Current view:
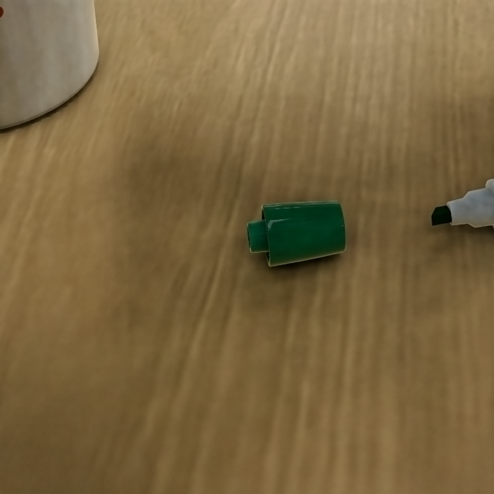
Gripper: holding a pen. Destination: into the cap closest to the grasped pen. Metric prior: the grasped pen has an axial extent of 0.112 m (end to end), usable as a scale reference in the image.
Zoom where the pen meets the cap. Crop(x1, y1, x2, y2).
crop(254, 100, 494, 340)
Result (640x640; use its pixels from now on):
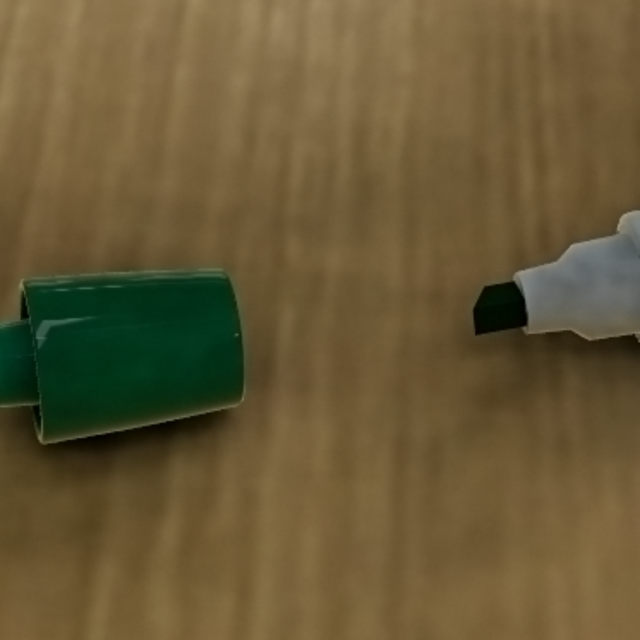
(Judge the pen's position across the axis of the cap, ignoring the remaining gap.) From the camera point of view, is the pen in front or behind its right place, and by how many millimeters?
Behind, 2.4 mm
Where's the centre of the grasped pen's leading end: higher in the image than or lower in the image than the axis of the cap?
lower
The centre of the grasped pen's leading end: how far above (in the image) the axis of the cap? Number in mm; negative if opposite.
-1.0
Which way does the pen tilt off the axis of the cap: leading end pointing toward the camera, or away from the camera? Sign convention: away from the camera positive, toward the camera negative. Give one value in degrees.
5
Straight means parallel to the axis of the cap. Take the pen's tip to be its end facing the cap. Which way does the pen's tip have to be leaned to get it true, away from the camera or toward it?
Toward
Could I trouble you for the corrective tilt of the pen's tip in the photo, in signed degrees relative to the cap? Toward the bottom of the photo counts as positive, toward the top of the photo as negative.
-3°
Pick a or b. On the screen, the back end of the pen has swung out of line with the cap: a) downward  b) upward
b
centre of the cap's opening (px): [232, 336]
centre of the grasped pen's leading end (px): [471, 316]
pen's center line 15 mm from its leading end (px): [600, 293]
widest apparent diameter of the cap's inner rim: 119 px
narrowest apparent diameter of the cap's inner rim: 17 px
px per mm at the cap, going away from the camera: 1.3
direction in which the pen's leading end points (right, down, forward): [-0.98, 0.18, 0.03]
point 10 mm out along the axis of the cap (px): [319, 326]
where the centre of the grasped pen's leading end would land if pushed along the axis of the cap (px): [230, 346]
